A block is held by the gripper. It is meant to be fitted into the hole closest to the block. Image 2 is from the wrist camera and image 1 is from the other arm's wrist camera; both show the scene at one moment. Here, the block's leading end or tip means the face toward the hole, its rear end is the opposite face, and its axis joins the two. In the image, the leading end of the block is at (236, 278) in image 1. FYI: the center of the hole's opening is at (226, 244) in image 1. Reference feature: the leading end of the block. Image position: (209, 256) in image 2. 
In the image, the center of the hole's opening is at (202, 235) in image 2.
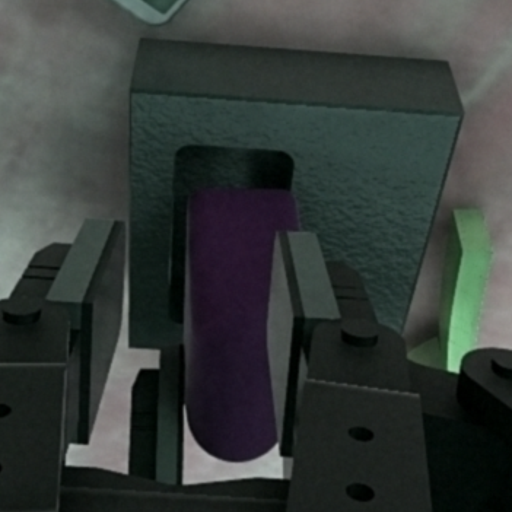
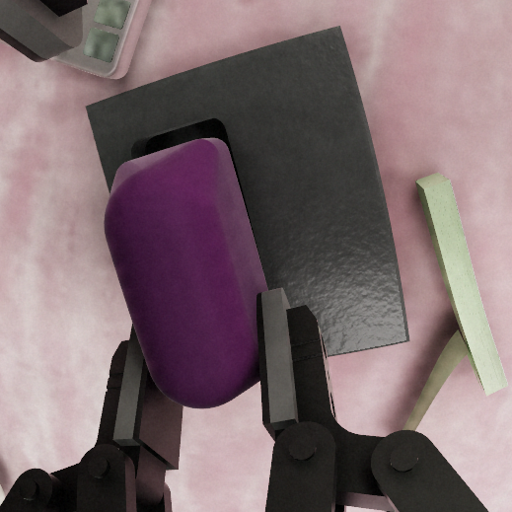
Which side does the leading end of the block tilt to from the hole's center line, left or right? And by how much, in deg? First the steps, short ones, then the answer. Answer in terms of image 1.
Leading end at (236, 278)
30 mm back along its center line: (241, 366)
If it were straight, that would be at (233, 367)
The difference has a component of 7.9 px right
At about 4.11 px/mm, that's 7.9 / 4.11 = 1.9 mm
Its rear end leans asin(1.9 / 30) = 4° that way, so its leading end points left
So: Left, 4°
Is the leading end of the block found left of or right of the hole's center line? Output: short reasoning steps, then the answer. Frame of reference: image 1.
Leading end at (236, 278), hole at (226, 244)
Gap along the axis ≈ 8.1 mm
Pushed straight in, it lands at (236, 257)
Its miss has a component of 10.8 px right
Scale that way ≈ 3.63 px/mm
Offset = 10.8 / 3.63 = 3.0 mm
So: Right
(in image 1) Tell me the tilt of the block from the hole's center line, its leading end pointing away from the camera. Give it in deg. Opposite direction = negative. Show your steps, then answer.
If it were straight, the block would be seen about 46° from end-on
It's seen about 45° from end-on
Its rear end leans 46 - 45 = 1° toward the camera, so its leading end points away from the camera
So: +1
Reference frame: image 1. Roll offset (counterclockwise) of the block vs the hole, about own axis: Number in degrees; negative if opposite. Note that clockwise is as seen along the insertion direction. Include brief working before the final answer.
Across its leading end, its midline runs from (185, 278) to (286, 279)
Matched to the hole, that would run from (185, 277) to (286, 279)
So it's rolled about 1° counterclockwise
So: +1
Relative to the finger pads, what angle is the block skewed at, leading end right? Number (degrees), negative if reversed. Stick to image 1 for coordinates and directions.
0
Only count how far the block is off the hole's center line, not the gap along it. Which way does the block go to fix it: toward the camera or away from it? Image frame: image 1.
Toward the camera, 4.9 mm.
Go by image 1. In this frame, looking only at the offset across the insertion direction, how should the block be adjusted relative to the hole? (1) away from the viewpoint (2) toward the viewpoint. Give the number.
2
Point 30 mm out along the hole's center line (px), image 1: (223, 328)
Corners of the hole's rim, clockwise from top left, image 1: (174, 142), (296, 151), (270, 330), (166, 323)
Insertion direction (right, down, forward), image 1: [0.02, -0.61, 0.80]
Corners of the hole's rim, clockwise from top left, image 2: (127, 141), (221, 113), (277, 328), (186, 342)
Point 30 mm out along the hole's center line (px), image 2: (169, 265)
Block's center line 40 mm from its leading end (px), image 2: (170, 306)
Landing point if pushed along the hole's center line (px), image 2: (216, 248)
